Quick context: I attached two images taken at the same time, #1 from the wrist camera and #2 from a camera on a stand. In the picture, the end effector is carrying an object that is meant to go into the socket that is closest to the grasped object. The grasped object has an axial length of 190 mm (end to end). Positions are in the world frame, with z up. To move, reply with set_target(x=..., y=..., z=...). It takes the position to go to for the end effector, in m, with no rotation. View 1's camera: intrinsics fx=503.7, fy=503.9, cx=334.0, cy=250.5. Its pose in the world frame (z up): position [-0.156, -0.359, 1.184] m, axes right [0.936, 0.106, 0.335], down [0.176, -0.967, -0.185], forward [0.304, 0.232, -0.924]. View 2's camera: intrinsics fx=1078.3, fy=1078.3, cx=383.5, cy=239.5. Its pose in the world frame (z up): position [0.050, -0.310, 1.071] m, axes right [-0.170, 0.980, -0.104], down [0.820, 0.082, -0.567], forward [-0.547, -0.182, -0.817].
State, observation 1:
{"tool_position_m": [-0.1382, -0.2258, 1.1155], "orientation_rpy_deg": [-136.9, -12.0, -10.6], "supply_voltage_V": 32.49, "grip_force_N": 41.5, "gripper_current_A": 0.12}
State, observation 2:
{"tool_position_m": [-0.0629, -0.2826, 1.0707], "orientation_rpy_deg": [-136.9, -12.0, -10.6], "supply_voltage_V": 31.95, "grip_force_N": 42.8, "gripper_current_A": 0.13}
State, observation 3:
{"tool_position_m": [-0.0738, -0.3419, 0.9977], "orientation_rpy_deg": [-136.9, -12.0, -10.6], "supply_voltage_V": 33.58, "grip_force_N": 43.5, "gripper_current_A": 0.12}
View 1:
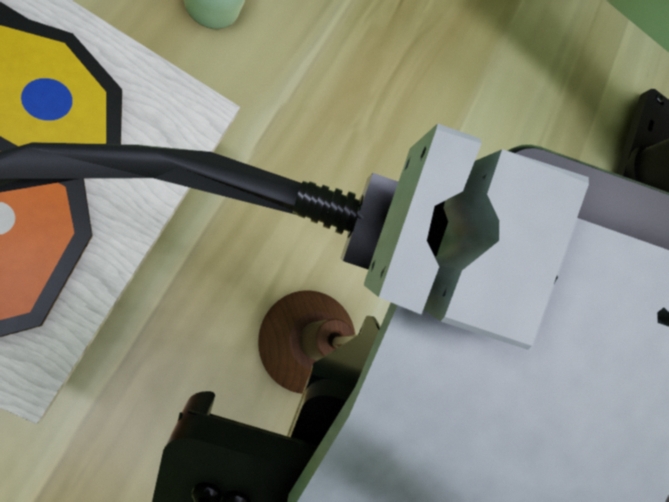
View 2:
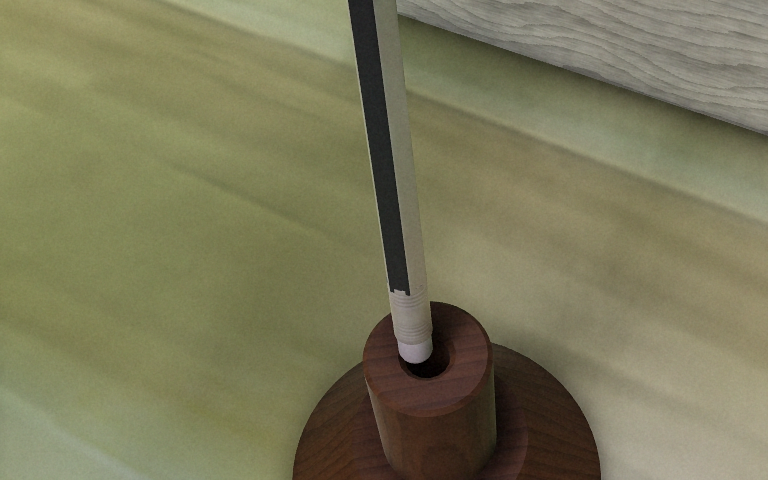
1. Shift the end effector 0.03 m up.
set_target(x=-0.0738, y=-0.3419, z=1.0277)
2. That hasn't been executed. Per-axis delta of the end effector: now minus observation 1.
[0.0644, -0.1161, -0.1178]
